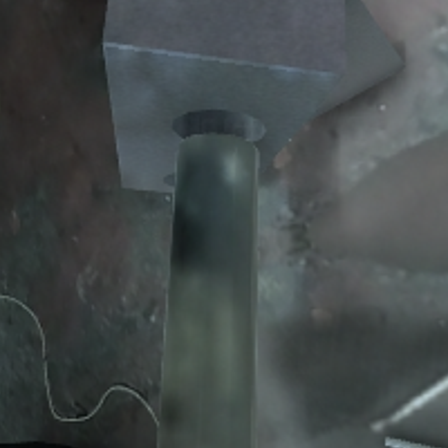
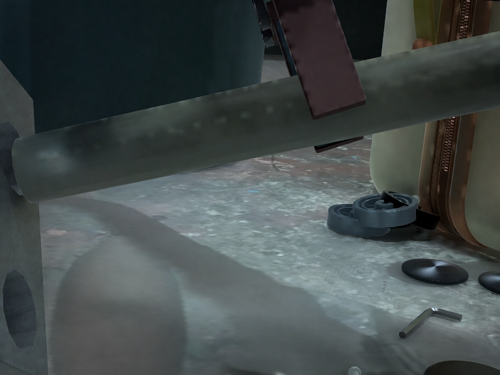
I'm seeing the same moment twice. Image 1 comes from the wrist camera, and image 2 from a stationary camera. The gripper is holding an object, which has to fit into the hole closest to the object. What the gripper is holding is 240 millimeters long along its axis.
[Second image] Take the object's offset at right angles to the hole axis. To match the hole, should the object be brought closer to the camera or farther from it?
Farther
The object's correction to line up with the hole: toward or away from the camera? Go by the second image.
Away
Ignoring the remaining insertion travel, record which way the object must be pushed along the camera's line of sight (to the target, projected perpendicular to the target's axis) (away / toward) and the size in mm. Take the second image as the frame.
Away, 2.4 mm
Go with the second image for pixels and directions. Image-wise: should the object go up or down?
Up
